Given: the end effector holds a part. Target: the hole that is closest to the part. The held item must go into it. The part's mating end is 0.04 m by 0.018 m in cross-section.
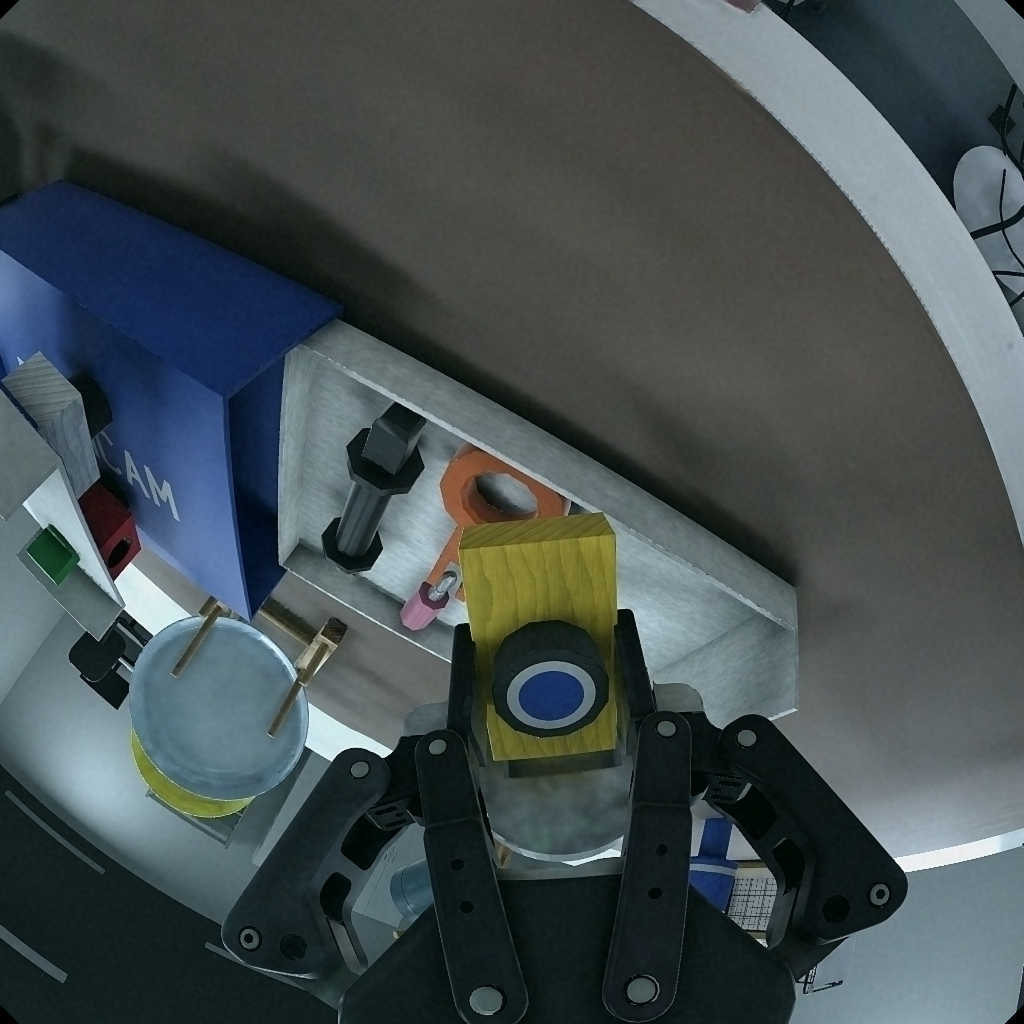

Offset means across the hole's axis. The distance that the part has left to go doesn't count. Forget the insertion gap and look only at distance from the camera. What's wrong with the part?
Too far from the camera.
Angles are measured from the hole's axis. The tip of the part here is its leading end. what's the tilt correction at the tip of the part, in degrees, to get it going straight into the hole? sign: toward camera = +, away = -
-25°
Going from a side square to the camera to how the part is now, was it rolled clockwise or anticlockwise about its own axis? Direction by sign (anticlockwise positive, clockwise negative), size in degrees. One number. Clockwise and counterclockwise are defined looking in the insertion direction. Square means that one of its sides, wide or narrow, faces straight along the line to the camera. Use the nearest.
1
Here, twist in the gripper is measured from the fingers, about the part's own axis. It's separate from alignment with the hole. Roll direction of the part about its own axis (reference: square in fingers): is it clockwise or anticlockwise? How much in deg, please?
anticlockwise, 2 degrees
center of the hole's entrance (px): (560, 748)
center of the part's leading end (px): (553, 738)
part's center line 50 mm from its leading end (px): (542, 613)
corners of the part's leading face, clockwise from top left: (494, 725), (607, 714), (615, 749), (493, 761)
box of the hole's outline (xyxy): [501, 717, 622, 778]
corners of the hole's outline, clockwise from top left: (501, 730), (614, 717), (622, 765), (503, 778)
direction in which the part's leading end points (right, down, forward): [0.10, 0.95, 0.31]
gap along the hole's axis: 6.6 mm
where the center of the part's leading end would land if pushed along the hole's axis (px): (553, 744)
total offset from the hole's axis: 3.1 mm
